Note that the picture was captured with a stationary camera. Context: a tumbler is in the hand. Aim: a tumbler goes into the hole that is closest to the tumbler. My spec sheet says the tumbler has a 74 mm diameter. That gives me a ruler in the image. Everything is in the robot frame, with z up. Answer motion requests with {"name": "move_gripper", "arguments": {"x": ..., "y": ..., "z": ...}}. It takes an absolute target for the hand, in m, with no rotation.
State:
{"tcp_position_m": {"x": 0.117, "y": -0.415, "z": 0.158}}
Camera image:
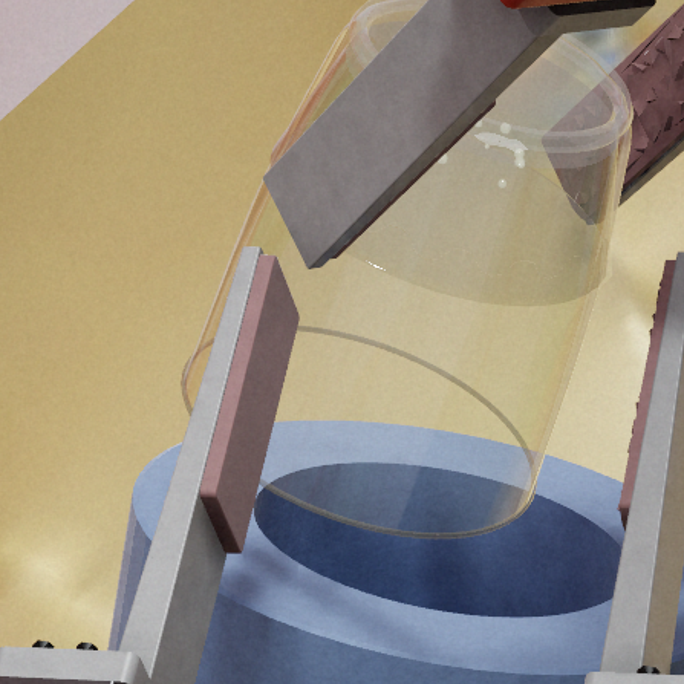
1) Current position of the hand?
{"x": 0.117, "y": -0.415, "z": 0.158}
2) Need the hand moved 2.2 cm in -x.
{"name": "move_gripper", "arguments": {"x": 0.095, "y": -0.415, "z": 0.158}}
